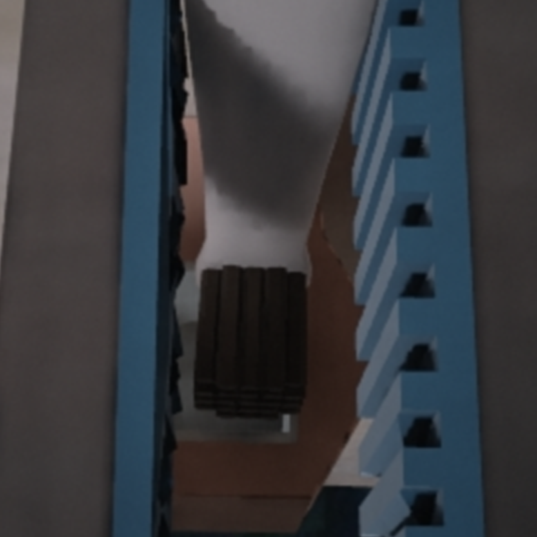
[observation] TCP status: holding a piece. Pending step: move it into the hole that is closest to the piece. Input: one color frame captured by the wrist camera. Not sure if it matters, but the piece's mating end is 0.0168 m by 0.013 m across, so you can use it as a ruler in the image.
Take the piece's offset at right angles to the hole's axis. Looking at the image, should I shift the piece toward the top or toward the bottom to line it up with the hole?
Shift it toward the top of the image.
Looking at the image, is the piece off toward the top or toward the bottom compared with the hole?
It's off toward the bottom of the image.
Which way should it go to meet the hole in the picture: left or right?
Left
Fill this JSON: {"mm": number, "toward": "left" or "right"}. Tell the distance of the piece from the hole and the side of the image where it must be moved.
{"mm": 2.5, "toward": "left"}
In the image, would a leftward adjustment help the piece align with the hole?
Yes
